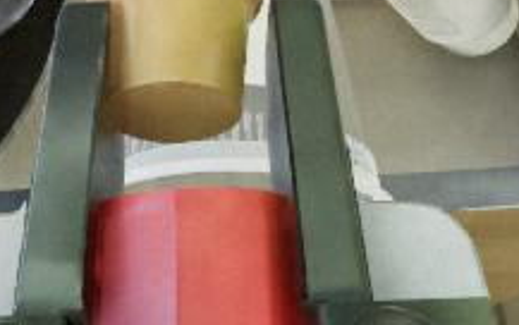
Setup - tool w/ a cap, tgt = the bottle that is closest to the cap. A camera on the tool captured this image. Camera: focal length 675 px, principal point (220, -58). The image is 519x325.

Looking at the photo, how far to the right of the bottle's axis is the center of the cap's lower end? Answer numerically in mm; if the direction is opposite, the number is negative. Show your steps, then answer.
Leading end at (195, 205), bottle at (172, 115)
Gap along the axis ≈ 11.6 mm
Pushed straight on, it lands at (195, 116)
Its miss has a component of 22.4 px to the right
Scale that way ≈ 7.67 px/mm
Offset = 22.4 / 7.67 = 2.9 mm
Answer: 2.9
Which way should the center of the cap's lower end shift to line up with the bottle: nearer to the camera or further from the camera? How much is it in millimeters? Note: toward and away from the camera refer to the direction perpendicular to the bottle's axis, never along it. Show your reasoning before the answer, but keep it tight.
Leading end at (195, 205), bottle at (172, 115)
Gap along the axis ≈ 11.6 mm
Pushed straight on, it lands at (195, 116)
Its miss has a component of 0.9 px further from the camera
Scale that way ≈ 3.42 px/mm
Offset = 0.9 / 3.42 = 0.3 mm
Answer: nearer, 0.3 mm
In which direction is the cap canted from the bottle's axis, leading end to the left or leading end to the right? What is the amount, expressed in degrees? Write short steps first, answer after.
Leading end at (195, 205)
10 mm back along its center line: (196, 300)
If it were straight, that would be at (195, 298)
The difference has a component of 1.5 px to the right
At about 8.99 px/mm, that's 1.5 / 8.99 = 0.2 mm
Its rear end leans asin(0.2 / 10) = 1° that way, so its leading end points to the left
Answer: left, 1°
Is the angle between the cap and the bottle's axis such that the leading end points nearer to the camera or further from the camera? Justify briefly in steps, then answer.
If it were straight, the cap would be seen about 71° from end-on
It's seen about 80° from end-on
Its rear end leans 80 - 71 = 9° further from the camera, so its leading end points nearer to the camera
Answer: nearer
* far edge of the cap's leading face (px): (193, 221)
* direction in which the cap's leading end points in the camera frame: [-0.03, -0.86, 0.51]
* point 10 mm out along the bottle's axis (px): (171, 192)
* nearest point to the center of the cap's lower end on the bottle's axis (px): (170, 205)
